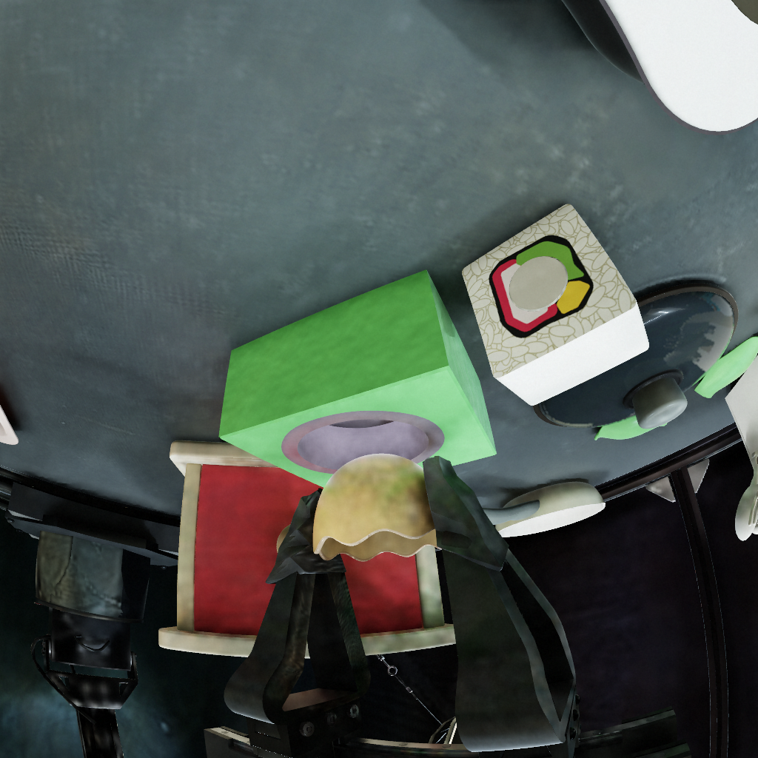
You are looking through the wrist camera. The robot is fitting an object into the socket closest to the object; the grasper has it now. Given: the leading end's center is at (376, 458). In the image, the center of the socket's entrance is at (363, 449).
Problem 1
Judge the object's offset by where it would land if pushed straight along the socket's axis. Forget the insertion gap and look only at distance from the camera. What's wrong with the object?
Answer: Too far from the camera.

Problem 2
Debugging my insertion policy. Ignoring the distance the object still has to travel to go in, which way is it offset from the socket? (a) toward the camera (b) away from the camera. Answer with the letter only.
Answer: b

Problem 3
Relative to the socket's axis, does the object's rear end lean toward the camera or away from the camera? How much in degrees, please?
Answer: toward, 1 degree

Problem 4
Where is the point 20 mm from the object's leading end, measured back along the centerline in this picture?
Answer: (381, 517)

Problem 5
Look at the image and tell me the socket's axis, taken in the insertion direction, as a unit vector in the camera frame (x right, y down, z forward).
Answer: [-0.08, -0.84, 0.54]

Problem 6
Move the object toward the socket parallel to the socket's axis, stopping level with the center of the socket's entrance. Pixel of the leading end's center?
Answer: (375, 450)

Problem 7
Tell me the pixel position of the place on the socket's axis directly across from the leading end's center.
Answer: (363, 457)

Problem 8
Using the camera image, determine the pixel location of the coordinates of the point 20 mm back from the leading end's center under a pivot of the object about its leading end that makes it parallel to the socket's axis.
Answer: (381, 518)
